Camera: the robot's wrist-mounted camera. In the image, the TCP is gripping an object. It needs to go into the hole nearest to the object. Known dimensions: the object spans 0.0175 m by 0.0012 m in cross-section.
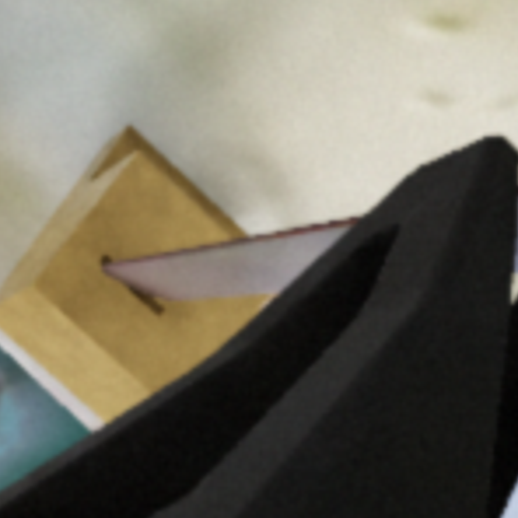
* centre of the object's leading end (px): (129, 284)
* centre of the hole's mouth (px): (132, 285)
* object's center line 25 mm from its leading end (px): (171, 278)
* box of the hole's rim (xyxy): [98, 253, 165, 317]
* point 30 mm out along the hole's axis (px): (197, 255)
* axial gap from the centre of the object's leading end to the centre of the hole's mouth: 8 mm
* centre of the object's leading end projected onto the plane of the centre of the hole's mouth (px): (112, 291)
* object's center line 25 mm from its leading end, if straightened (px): (184, 257)

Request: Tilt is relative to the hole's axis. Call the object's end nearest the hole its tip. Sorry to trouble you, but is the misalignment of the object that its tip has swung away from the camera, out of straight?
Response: Yes

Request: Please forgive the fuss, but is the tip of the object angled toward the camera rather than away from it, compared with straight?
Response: No

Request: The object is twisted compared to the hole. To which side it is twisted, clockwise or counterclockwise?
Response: Counterclockwise

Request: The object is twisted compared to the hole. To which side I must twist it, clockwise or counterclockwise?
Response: Clockwise

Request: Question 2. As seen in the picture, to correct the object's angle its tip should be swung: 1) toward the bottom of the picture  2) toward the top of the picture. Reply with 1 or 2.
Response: 1

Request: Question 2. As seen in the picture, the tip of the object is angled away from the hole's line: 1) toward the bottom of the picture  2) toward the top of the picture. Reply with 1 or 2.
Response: 2

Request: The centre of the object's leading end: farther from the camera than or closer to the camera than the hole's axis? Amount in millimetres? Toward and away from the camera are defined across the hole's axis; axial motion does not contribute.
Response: 5 mm closer

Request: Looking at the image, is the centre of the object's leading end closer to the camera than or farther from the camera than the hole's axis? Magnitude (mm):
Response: 5 mm closer
